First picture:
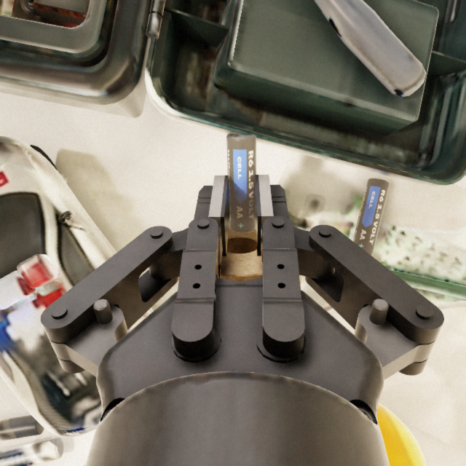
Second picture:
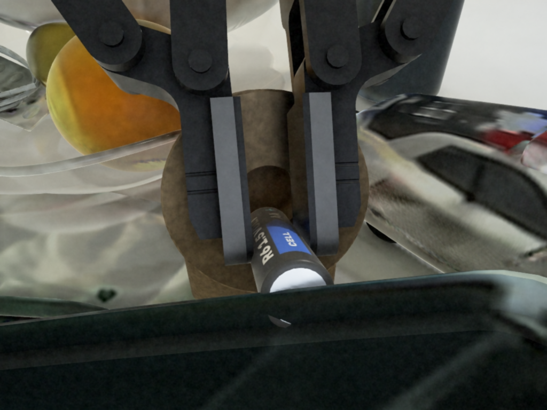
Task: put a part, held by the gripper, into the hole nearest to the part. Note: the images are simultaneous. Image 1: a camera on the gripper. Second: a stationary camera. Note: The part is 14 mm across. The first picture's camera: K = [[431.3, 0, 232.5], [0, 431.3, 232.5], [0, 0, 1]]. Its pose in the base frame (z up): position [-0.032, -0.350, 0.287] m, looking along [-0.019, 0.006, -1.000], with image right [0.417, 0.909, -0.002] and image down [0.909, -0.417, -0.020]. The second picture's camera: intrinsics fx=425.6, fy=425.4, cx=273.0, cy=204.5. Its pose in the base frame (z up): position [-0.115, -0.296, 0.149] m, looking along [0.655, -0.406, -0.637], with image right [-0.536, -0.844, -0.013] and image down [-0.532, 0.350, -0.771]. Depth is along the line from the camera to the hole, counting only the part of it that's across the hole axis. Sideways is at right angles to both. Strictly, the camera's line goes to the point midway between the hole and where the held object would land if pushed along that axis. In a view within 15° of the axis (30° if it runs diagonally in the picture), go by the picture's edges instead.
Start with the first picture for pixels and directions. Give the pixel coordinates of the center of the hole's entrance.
(239, 245)
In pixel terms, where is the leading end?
(242, 229)
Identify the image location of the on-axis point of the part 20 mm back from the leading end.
(242, 193)
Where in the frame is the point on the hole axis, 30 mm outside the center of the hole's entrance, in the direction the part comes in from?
(239, 188)
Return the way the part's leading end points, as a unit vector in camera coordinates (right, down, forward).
[0.02, 0.89, 0.45]
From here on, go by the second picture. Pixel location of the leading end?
(266, 229)
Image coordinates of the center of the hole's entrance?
(268, 197)
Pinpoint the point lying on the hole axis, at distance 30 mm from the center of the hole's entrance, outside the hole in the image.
(283, 228)
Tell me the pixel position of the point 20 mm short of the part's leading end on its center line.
(276, 249)
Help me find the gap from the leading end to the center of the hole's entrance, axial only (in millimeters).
5.5
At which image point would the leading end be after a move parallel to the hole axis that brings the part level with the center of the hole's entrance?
(264, 223)
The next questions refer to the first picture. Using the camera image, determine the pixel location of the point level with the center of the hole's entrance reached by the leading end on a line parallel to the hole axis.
(242, 238)
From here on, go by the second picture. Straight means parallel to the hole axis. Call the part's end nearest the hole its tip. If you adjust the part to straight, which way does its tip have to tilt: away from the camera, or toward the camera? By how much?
Toward the camera, 3 degrees
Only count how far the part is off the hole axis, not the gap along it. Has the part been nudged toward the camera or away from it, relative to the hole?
Away from it
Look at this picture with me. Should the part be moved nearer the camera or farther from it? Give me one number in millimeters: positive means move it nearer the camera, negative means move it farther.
+7.1 mm
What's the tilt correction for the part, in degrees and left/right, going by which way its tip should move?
2° right
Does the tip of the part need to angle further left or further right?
Further right
